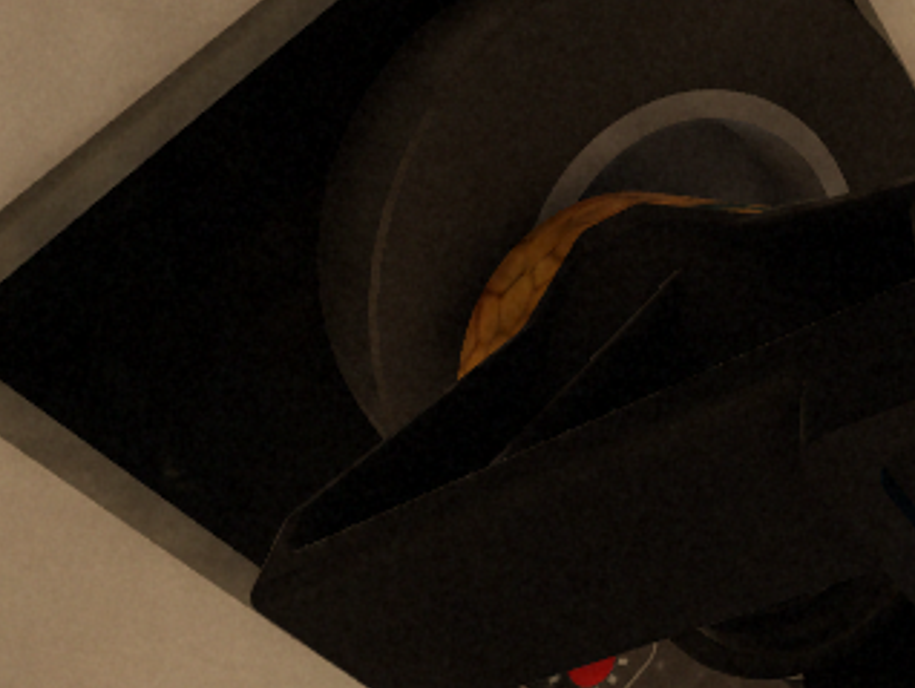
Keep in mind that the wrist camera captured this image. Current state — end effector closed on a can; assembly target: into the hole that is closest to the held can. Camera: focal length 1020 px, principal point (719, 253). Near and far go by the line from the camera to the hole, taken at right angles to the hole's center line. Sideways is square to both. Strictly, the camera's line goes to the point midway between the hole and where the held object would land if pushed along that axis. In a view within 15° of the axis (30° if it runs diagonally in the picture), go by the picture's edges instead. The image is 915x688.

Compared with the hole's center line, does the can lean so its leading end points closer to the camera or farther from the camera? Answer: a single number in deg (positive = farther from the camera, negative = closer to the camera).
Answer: 0
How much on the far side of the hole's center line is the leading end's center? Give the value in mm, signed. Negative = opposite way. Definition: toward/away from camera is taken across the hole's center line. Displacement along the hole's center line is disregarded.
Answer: -10.1
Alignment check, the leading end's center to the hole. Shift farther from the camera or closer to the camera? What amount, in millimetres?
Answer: 10.1 mm farther
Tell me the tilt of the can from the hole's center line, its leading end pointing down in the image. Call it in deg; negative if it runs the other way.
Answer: 6
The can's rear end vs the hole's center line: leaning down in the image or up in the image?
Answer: Up
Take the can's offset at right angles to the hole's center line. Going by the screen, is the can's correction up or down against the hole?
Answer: The correction is up on the screen.
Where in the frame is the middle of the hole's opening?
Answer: (706, 288)
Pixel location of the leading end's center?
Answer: (627, 367)
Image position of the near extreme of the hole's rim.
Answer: (571, 210)
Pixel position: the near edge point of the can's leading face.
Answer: (479, 295)
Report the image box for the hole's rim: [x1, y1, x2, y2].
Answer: [547, 118, 839, 448]
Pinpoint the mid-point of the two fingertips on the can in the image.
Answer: (731, 357)
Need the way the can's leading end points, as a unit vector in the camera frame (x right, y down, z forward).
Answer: [-0.58, -0.11, 0.81]
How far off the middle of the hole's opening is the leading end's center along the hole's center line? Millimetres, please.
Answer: 4.3 mm
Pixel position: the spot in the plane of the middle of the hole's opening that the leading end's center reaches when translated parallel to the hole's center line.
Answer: (616, 361)
